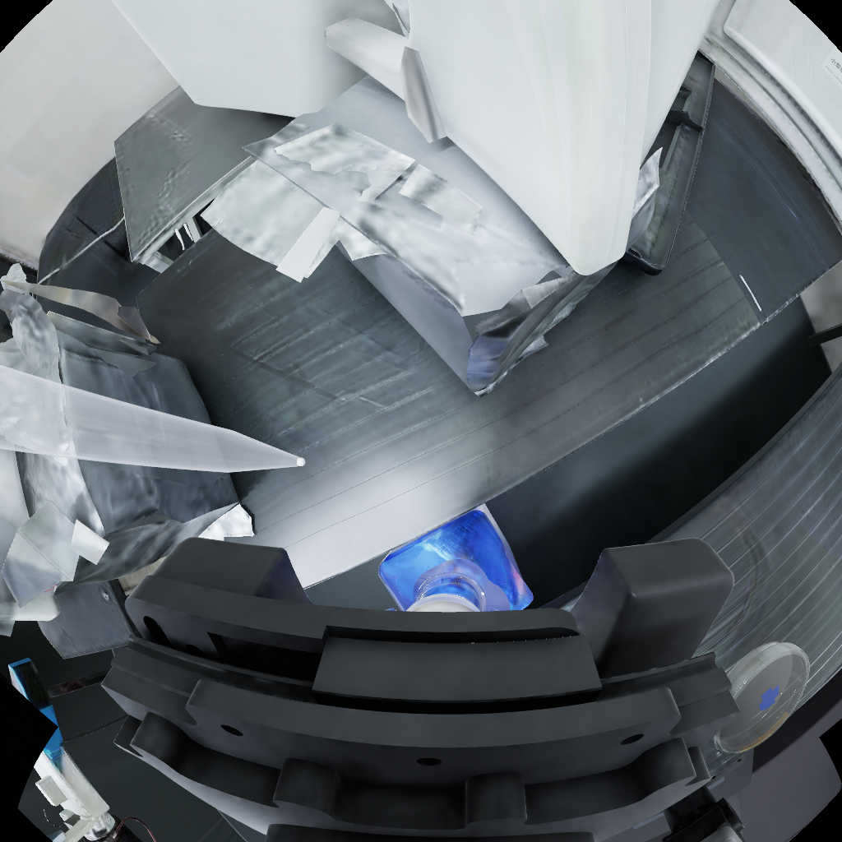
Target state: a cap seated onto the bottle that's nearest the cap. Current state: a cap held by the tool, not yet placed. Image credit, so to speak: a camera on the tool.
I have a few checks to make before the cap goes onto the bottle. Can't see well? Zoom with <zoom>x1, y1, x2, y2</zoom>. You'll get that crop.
<zoom>370, 580, 510, 720</zoom>
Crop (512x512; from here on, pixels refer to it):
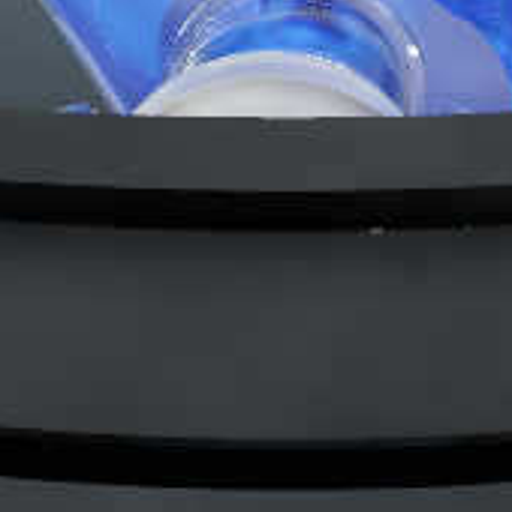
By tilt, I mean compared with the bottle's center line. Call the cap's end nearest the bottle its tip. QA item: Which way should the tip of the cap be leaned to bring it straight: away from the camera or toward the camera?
The tip should be leaned 17° toward the camera.
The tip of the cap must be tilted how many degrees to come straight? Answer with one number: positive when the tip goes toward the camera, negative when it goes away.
+17°
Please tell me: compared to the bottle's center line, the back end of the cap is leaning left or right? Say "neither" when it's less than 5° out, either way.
neither
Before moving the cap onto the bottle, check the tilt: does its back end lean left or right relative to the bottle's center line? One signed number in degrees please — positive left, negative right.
-2
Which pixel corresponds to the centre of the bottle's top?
(276, 160)
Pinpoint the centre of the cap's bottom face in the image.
(266, 210)
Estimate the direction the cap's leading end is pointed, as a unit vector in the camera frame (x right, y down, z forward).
[0.05, 0.36, 0.93]
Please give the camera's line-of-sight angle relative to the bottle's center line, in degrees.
26
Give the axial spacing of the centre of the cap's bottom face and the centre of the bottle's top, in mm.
14
